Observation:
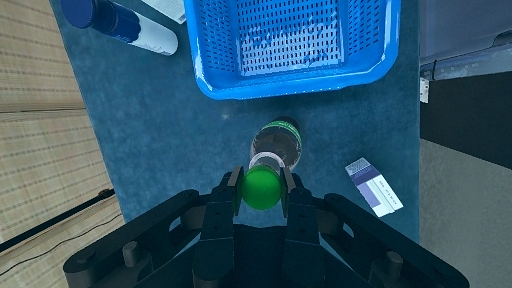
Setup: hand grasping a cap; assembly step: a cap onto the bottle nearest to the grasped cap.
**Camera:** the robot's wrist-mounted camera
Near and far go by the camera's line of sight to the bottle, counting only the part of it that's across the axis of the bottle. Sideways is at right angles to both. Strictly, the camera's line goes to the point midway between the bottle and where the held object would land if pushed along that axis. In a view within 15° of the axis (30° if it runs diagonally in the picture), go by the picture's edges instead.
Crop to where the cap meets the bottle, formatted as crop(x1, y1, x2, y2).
crop(210, 140, 310, 240)
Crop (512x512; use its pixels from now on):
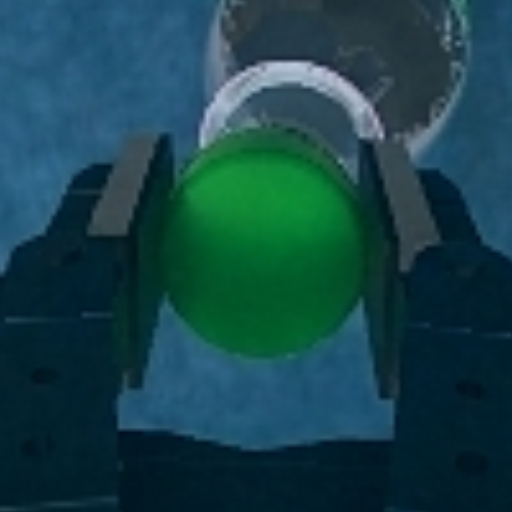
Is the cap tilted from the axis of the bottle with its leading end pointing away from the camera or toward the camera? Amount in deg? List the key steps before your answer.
Leading end at (263, 225)
10 mm back along its center line: (262, 243)
If it were straight, that would be at (250, 255)
The difference has a component of 14.3 px toward the camera
At about 6.18 px/mm, that's 14.3 / 6.18 = 2.3 mm
Its tail end leans asin(2.3 / 10) = 13° that way, so its leading end points away from the camera
Answer: away, 13°
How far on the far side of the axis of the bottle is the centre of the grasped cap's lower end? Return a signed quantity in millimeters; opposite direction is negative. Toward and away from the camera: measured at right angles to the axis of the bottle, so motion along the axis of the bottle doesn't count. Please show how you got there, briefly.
Leading end at (263, 225), bottle at (273, 189)
Gap along the axis ≈ 7.0 mm
Pushed straight on, it lands at (272, 206)
Its miss has a component of 16.0 px away from the camera
Scale that way ≈ 5.65 px/mm
Offset = 16.0 / 5.65 = 2.8 mm
Answer: 2.8
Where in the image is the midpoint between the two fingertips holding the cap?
(264, 209)
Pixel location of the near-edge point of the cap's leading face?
(301, 134)
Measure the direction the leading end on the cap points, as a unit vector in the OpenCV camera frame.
[0.04, -0.06, 1.00]
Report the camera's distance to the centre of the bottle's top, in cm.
15.9 cm
